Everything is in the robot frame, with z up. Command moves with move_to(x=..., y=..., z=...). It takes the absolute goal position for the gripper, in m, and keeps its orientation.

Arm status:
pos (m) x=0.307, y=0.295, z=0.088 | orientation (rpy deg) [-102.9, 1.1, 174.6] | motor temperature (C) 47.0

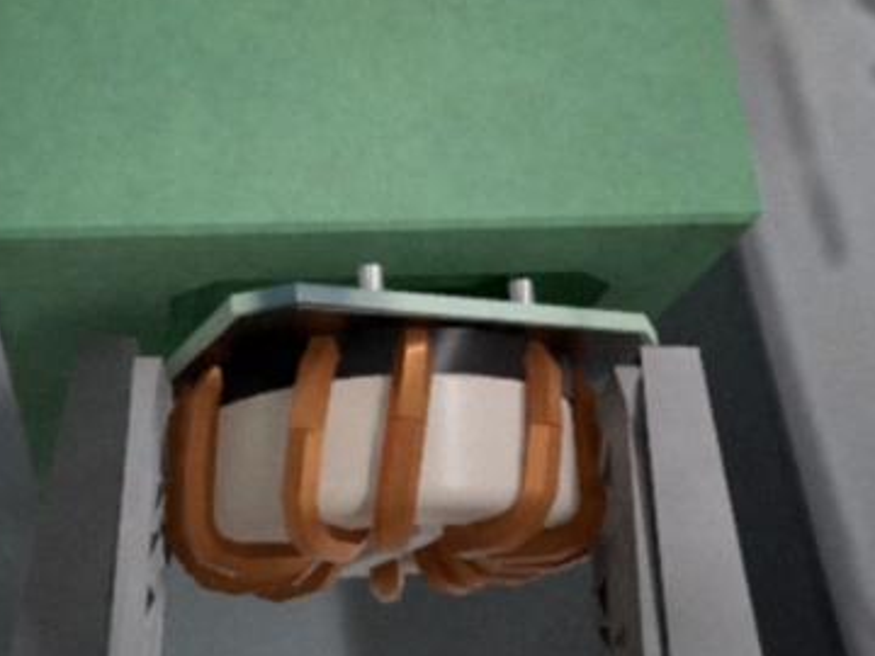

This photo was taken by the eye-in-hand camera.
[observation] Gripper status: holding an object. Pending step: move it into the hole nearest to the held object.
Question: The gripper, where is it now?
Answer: x=0.307, y=0.295, z=0.088

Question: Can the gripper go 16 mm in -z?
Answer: move_to(x=0.307, y=0.295, z=0.072)
